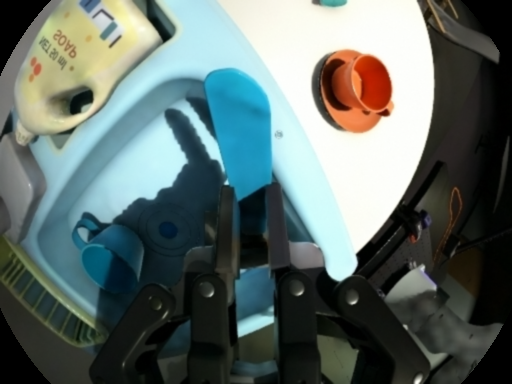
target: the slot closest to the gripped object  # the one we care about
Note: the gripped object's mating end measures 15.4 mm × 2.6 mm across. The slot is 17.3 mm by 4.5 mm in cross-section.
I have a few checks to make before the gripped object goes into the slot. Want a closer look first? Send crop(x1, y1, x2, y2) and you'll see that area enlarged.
crop(210, 170, 320, 280)
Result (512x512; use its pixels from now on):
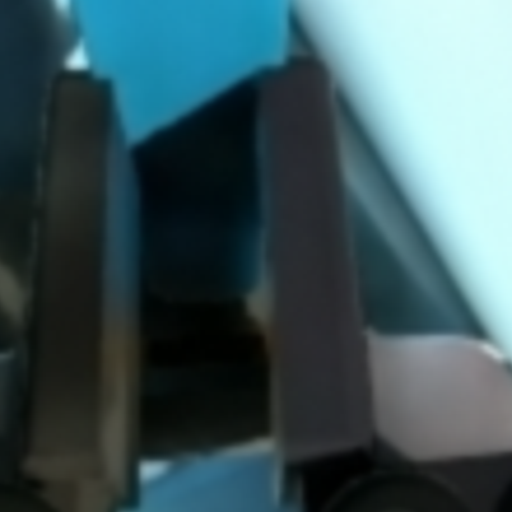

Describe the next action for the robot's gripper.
Tilt the gripped object's rear end 9.3° to the right and 8.9° further from the camera, pivoting on its leading end. Roll it 5.3° anticlockwise, as seen from its rear end. Move the gripped object 3 mm to the right and 7 mm nearer to the camera. Then push it straight in.

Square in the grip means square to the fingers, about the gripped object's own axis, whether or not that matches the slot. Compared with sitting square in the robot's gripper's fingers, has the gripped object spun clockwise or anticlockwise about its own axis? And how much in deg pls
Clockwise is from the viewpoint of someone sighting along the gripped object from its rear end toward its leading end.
1.0° anticlockwise
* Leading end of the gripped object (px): (207, 294)
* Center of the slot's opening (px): (207, 350)
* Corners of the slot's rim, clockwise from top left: (145, 339), (264, 331), (269, 359), (148, 368)
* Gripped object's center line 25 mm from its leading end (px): (195, 216)
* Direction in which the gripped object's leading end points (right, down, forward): [0.05, 0.56, 0.83]
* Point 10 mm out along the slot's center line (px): (218, 320)
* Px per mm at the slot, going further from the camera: 6.3
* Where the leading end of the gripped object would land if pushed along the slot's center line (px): (204, 301)
